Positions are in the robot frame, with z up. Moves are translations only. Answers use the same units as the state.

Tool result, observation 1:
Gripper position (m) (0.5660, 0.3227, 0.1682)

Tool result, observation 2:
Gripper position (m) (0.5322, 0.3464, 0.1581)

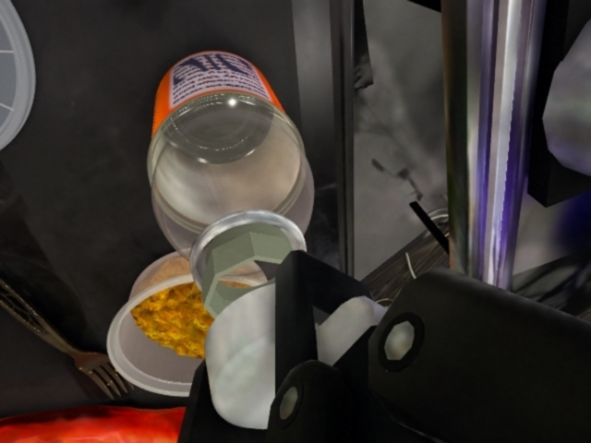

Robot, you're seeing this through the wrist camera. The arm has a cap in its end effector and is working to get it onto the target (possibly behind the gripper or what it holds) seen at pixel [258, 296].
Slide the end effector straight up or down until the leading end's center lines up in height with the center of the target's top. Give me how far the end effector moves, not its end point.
(0.0000, 0.0000, -0.0155)
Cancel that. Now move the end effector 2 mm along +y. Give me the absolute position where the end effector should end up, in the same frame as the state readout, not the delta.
(0.5322, 0.3484, 0.1581)
